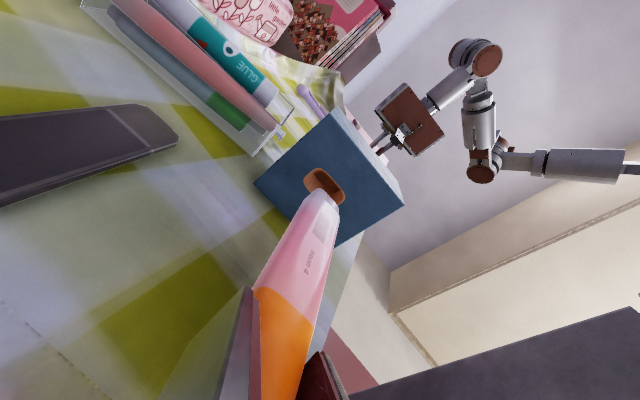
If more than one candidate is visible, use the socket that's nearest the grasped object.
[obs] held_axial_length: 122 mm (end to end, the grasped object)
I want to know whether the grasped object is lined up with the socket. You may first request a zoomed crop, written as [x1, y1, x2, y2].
[250, 130, 470, 350]
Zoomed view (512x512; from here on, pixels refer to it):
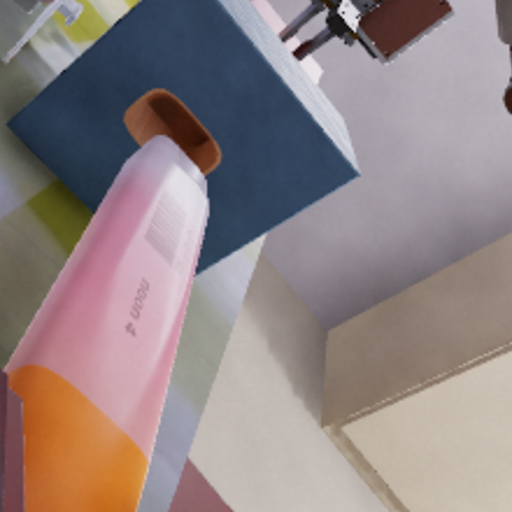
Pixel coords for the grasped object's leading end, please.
(175, 167)
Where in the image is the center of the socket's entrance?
(172, 138)
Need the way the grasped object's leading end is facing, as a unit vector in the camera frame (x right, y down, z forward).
[0.20, -0.45, 0.87]
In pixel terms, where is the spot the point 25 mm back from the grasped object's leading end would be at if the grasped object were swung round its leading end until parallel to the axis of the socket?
(160, 213)
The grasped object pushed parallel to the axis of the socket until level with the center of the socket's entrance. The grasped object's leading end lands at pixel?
(187, 128)
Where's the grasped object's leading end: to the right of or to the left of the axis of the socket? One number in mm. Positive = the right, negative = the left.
3.5
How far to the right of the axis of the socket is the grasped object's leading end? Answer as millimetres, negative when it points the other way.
3.5
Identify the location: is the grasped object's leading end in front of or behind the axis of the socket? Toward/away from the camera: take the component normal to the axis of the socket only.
in front
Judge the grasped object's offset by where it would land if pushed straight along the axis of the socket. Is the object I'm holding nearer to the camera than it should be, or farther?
It's nearer than it should be.
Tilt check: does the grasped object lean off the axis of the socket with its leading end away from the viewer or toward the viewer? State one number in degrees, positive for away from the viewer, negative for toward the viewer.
-1
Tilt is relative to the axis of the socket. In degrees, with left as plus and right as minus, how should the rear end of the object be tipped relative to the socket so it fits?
-2°
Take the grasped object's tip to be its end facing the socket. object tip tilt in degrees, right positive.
2
